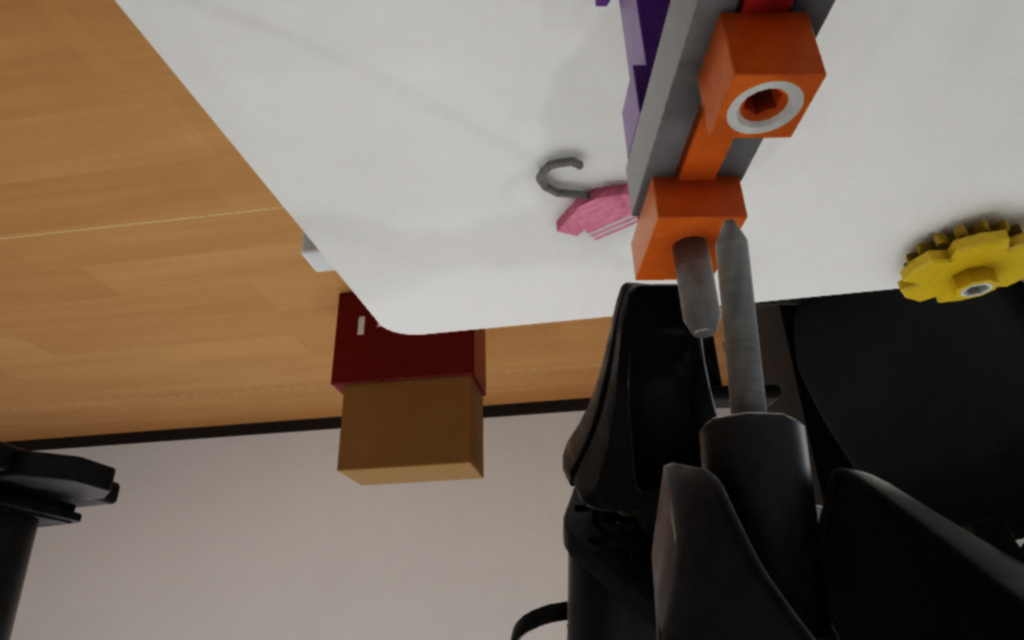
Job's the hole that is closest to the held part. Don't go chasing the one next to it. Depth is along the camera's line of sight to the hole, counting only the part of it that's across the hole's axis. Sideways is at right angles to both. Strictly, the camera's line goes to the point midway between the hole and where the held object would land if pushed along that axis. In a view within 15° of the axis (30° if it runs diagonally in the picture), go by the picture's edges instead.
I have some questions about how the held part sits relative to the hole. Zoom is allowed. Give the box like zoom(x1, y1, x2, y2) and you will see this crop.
zoom(570, 70, 930, 430)
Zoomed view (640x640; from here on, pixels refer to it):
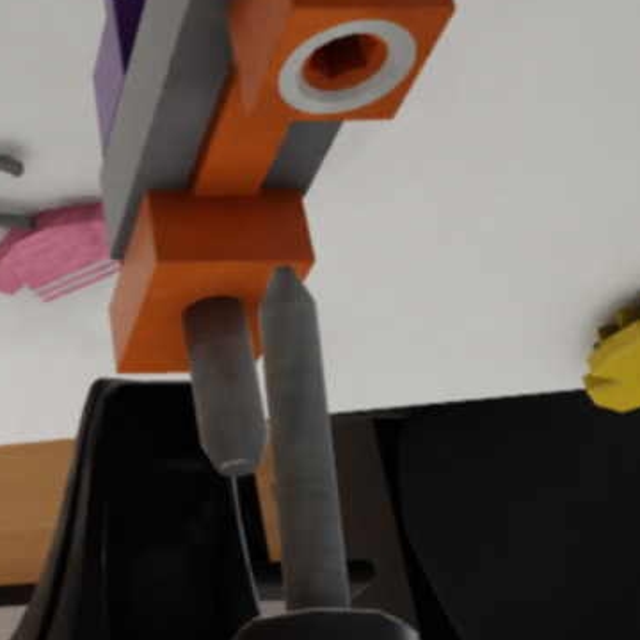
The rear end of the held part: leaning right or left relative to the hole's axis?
left
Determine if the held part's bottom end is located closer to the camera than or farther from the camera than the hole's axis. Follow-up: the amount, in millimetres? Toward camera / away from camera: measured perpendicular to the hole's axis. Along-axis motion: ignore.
0.5 mm farther
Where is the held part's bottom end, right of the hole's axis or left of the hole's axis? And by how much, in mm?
11.0 mm left
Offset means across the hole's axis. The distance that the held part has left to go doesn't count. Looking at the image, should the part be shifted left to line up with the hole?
No
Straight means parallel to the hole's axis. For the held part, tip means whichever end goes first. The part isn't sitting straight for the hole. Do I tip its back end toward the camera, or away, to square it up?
Toward
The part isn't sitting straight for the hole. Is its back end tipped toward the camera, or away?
Away
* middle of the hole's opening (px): (346, 69)
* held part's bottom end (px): (282, 268)
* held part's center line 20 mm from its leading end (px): (300, 436)
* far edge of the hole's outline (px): (350, 96)
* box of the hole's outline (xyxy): [300, 36, 393, 99]
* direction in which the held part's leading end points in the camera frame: [0.03, -0.93, 0.38]
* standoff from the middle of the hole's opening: 23.6 mm
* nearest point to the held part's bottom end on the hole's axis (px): (388, 238)
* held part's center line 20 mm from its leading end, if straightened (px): (315, 431)
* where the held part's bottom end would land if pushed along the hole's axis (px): (249, 101)
